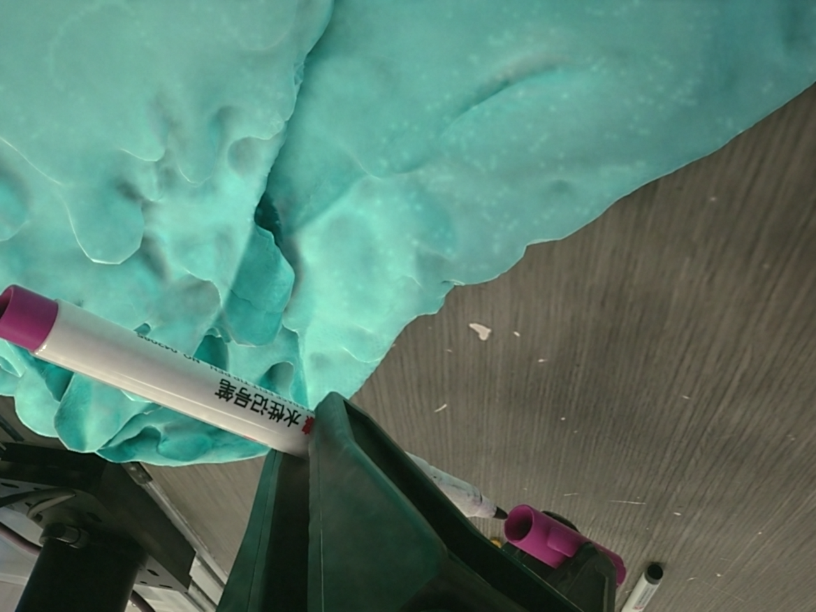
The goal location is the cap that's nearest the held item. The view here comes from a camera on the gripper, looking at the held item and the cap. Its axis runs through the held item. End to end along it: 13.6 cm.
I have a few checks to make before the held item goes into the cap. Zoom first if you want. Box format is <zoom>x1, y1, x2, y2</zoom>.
<zoom>390, 420, 550, 580</zoom>
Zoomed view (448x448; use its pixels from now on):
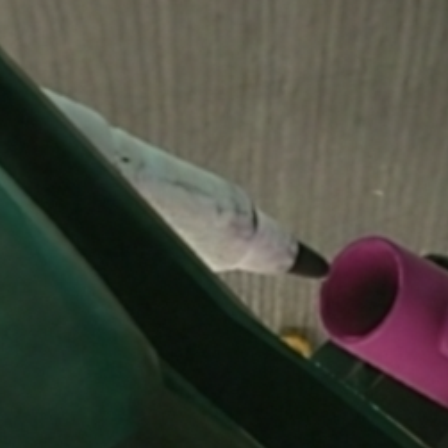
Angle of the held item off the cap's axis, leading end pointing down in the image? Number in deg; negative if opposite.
-5
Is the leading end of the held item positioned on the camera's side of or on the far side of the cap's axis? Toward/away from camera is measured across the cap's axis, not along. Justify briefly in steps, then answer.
Leading end at (326, 271), cap at (360, 289)
Gap along the axis ≈ 1.5 mm
Pushed straight in, it lands at (336, 277)
Its miss has a component of 26.6 px away from the camera
Scale that way ≈ 7.49 px/mm
Offset = 26.6 / 7.49 = 3.6 mm
Final answer: far side
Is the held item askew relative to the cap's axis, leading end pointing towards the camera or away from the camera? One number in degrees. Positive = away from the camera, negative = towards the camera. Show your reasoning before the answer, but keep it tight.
If it were straight, the held item would be seen about 47° from end-on
It's seen about 39° from end-on
Its tail end leans 47 - 39 = 8° towards the camera, so its leading end points away from the camera
Final answer: 8
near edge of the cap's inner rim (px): (391, 306)
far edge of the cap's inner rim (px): (330, 272)
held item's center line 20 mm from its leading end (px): (193, 216)
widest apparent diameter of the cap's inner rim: 98 px
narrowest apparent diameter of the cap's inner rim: 68 px
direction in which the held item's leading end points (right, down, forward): [0.67, 0.41, 0.62]
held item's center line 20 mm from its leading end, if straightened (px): (182, 189)
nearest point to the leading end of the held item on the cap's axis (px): (350, 283)
